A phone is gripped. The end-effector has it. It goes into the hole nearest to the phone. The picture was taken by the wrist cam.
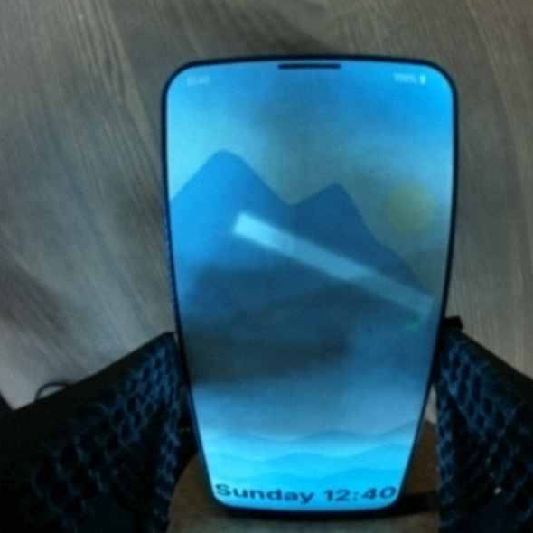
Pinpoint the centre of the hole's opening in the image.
(339, 510)
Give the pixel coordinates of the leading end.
(305, 505)
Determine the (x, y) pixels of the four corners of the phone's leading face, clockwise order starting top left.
(227, 492), (383, 495), (386, 509), (223, 507)
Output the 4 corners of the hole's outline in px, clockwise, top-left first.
(248, 498), (425, 493), (429, 510), (245, 517)
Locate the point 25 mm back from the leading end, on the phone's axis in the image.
(306, 470)
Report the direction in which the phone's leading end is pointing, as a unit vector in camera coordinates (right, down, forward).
[0.01, 0.98, 0.21]
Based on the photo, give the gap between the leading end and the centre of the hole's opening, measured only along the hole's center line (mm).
4.1
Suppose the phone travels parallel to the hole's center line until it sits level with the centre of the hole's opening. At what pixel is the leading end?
(304, 509)
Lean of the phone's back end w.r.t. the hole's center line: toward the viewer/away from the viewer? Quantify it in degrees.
7 deg away
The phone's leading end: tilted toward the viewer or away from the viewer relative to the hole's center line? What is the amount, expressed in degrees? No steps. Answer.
7 deg toward
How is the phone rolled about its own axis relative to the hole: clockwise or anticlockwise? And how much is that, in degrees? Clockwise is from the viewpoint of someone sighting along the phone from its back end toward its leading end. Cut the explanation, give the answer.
1 deg clockwise
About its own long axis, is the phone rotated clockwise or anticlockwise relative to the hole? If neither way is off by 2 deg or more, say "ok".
ok
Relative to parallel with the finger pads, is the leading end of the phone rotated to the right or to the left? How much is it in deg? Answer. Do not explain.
0 deg
